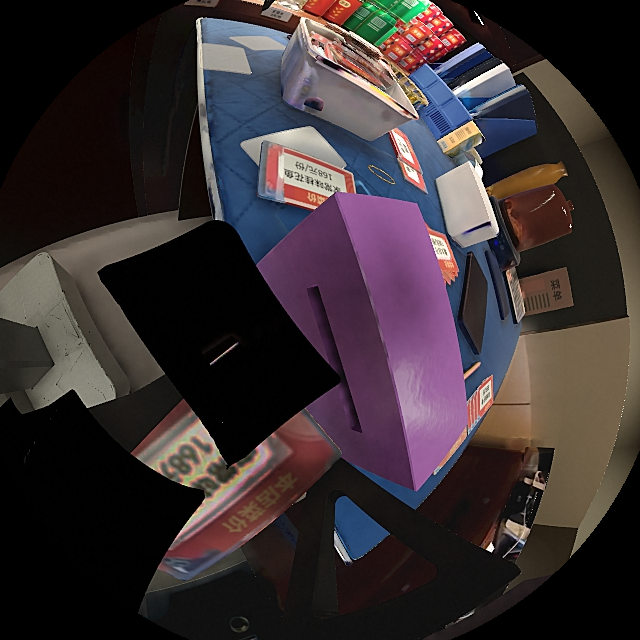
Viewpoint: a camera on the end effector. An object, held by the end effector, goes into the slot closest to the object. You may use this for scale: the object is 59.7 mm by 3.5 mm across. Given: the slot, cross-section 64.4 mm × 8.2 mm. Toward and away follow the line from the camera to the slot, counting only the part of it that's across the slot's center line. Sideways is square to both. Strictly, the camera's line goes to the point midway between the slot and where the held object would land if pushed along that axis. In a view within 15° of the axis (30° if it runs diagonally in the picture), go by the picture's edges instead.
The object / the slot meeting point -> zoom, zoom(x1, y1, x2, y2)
zoom(150, 220, 480, 550)
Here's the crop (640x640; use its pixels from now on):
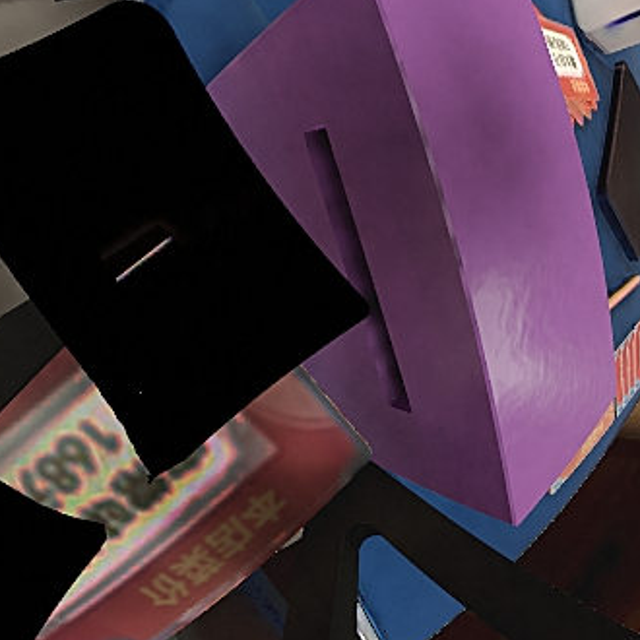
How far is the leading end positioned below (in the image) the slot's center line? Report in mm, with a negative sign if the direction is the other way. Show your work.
Leading end at (293, 356), slot at (360, 280)
Gap along the axis ≈ 21.4 mm
Pushed straight in, it lands at (381, 308)
Its miss has a component of 34.4 px down in the image
Scale that way ≈ 4.91 px/mm
Offset = 34.4 / 4.91 = 7.0 mm
Answer: 7.0
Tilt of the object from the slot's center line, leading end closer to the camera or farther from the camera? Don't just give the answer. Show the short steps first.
If it were straight, the object would be seen about 69° from end-on
It's seen about 80° from end-on
Its rear end leans 80 - 69 = 11° farther from the camera, so its leading end points closer to the camera
Answer: closer
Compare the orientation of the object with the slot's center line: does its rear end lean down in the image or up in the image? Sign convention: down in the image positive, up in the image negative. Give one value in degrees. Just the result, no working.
16
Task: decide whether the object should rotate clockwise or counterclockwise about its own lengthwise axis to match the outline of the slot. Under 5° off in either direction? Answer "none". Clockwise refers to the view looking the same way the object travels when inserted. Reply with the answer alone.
none
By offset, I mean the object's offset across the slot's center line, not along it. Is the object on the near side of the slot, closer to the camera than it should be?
Yes
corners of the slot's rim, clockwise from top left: (302, 133), (324, 123), (412, 414), (388, 405)
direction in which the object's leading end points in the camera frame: [0.69, -0.57, 0.46]
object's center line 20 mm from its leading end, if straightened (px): (192, 406)
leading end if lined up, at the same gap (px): (271, 323)
